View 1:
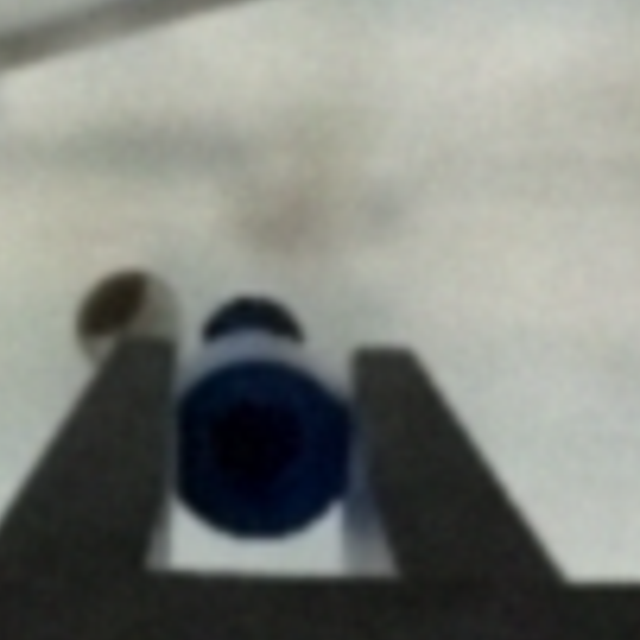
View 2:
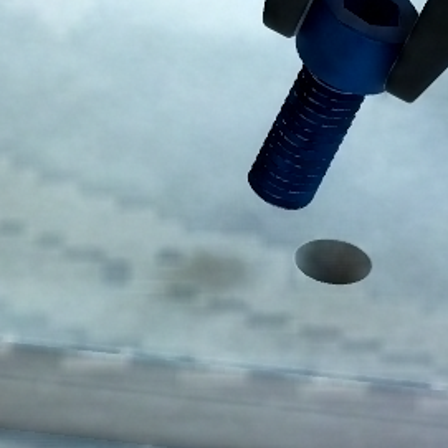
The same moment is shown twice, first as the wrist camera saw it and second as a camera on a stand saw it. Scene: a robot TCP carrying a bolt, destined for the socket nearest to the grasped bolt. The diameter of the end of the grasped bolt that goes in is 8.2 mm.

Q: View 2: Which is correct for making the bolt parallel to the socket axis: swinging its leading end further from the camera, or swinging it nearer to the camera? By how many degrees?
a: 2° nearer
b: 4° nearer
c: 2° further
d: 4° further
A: b
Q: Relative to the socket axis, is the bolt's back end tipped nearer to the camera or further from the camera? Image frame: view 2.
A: nearer
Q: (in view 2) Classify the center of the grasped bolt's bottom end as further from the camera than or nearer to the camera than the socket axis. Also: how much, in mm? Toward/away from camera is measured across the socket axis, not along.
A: 1.7 mm further
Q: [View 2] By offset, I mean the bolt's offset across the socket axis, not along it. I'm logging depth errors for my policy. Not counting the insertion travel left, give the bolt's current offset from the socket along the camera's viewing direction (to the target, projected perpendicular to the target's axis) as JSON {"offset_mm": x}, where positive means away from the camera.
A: {"offset_mm": 1.7}
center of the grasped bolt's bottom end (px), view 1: (251, 345)
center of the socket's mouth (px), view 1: (132, 325)
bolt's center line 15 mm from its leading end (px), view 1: (253, 396)
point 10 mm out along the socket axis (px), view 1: (162, 356)
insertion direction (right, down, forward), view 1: [-0.33, -0.14, 0.93]
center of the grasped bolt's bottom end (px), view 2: (279, 189)
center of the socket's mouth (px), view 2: (332, 261)
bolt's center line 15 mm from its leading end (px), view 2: (327, 95)
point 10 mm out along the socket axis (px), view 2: (343, 191)
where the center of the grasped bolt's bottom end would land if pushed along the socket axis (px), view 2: (271, 243)
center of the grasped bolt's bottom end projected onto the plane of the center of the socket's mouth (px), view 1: (225, 322)
